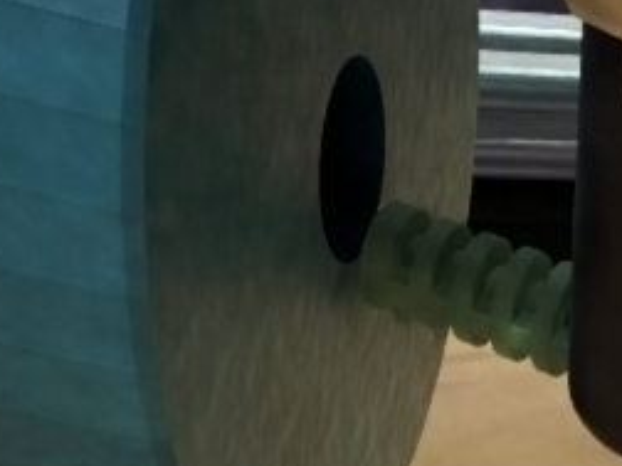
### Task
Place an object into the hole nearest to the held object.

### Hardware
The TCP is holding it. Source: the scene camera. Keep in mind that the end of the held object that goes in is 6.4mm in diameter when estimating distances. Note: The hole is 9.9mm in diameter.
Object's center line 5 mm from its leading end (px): (475, 287)
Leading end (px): (384, 253)
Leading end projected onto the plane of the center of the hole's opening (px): (361, 248)
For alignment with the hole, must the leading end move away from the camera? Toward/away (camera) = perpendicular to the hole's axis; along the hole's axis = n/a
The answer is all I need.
No
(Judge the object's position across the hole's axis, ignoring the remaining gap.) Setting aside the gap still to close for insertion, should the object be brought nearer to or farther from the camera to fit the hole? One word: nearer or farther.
nearer
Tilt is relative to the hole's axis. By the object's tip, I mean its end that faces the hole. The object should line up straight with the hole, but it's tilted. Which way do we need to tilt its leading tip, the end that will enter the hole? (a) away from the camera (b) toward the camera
b
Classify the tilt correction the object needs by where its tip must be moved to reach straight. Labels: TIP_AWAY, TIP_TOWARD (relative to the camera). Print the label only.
TIP_TOWARD
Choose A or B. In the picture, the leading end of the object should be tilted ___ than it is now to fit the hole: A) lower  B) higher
A
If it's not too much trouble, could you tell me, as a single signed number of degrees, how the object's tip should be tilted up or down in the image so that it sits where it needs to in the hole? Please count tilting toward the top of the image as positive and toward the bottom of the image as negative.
-7°
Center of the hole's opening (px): (354, 162)
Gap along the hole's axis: 1 mm
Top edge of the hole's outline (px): (363, 55)
